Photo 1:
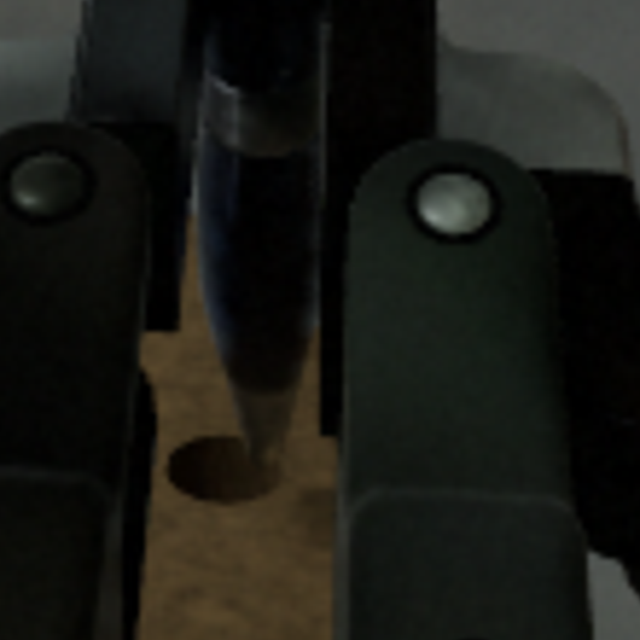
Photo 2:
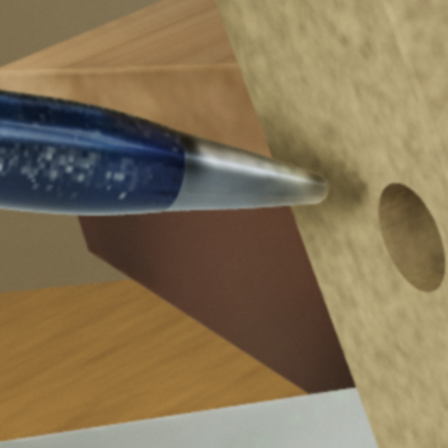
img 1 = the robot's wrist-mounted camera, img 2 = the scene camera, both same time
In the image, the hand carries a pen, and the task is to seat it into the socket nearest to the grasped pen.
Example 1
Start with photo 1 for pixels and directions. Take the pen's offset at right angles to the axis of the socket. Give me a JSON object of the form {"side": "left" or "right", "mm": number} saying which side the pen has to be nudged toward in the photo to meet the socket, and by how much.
{"side": "left", "mm": 3.9}
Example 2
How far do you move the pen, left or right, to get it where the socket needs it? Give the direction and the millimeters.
3.9 mm left
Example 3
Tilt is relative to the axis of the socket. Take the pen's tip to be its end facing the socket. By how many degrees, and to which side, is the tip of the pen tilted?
2° to the right
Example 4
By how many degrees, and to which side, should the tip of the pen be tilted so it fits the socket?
2° to the left
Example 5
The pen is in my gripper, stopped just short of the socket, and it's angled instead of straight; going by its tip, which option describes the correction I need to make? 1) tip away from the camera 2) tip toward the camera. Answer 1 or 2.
2
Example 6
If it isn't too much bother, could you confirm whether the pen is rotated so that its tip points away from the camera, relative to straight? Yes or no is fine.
Yes
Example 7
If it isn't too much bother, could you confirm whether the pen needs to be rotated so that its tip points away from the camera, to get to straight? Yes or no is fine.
No
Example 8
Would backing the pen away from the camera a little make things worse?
No
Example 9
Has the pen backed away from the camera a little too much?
No
